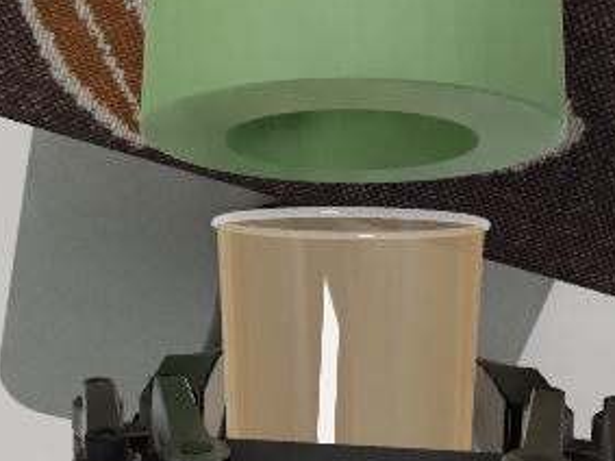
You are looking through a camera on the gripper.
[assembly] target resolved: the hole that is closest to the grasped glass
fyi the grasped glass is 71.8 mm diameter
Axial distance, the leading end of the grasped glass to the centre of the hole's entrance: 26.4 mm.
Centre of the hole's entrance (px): [350, 144]
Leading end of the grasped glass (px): [349, 221]
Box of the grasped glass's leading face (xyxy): [212, 205, 490, 232]
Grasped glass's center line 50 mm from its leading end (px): [347, 417]
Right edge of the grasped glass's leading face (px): [488, 222]
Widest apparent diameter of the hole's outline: 256 px
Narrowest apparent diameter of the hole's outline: 61 px
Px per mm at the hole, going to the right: 3.4
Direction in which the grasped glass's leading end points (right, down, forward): [0.02, -0.99, 0.14]
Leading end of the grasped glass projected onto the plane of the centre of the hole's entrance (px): [350, 123]
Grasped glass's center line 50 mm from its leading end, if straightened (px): [348, 418]
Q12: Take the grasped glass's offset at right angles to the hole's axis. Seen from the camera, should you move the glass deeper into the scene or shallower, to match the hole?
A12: Deeper
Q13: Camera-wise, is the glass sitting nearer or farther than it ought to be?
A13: nearer
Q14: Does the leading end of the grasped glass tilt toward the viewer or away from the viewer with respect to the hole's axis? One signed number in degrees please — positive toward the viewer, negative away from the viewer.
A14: +3.1
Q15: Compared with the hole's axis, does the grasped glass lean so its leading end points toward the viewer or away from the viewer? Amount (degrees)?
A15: Toward, 3.1°
